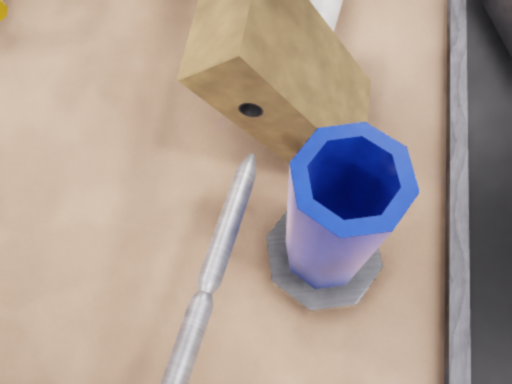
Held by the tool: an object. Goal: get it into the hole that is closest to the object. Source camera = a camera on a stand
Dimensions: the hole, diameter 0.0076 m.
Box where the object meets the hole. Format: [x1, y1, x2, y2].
[140, 80, 350, 290]
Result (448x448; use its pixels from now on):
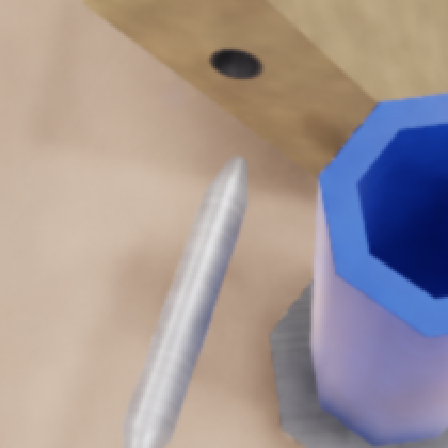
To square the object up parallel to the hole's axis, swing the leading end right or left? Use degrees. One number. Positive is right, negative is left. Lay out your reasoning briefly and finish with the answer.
Leading end at (239, 160)
30 mm back along its center line: (180, 333)
If it were straight, that would be at (205, 344)
The difference has a component of 26.3 px left
At about 6.97 px/mm, that's 26.3 / 6.97 = 3.8 mm
Its tail end leans asin(3.8 / 30) = 7° that way, so its leading end points right
Answer: -7
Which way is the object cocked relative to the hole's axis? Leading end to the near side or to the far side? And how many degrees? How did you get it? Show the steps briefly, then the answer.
If it were straight, the object would be seen about 65° from end-on
It's seen about 59° from end-on
Its tail end leans 65 - 59 = 6° to the near side, so its leading end points to the far side
Answer: 6° to the far side
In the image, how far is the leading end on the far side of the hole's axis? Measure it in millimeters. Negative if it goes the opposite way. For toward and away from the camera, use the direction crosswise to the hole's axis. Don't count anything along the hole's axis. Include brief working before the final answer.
Leading end at (239, 160), hole at (236, 64)
Gap along the axis ≈ 17.6 mm
Pushed straight in, it lands at (256, 64)
Its miss has a component of 3.4 px to the near side
Scale that way ≈ 3.23 px/mm
Offset = 3.4 / 3.23 = 1.1 mm
Answer: -1.1
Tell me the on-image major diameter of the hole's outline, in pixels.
46
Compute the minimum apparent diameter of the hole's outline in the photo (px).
24
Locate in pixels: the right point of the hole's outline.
(259, 68)
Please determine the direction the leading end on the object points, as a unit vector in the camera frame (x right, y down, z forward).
[0.27, -0.86, 0.44]
